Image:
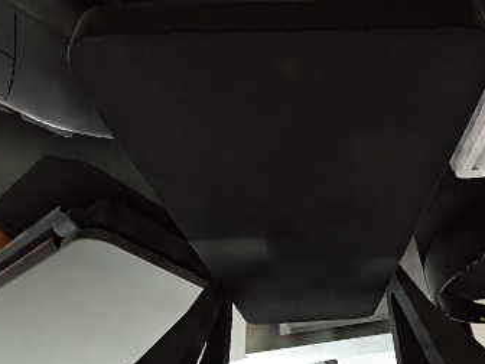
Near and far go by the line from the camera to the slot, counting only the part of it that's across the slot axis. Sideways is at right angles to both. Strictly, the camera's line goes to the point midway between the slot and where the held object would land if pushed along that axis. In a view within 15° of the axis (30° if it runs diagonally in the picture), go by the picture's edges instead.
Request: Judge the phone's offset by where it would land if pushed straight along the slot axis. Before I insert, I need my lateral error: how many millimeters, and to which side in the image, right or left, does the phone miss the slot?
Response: 17.2 mm, left

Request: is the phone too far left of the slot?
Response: yes

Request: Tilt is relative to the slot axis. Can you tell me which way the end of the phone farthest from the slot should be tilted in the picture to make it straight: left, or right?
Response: Left

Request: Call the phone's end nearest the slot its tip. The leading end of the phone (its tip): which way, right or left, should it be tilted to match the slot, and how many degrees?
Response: Right, 9°

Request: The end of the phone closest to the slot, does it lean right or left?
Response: It leans left.

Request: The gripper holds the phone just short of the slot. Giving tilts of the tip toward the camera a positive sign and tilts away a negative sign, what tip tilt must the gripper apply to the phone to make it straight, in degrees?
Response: +10°

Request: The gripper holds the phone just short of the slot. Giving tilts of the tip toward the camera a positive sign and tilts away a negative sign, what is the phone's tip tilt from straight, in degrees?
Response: -10°

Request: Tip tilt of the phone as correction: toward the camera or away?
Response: As correction, the tip should be tilted 10° toward the camera.
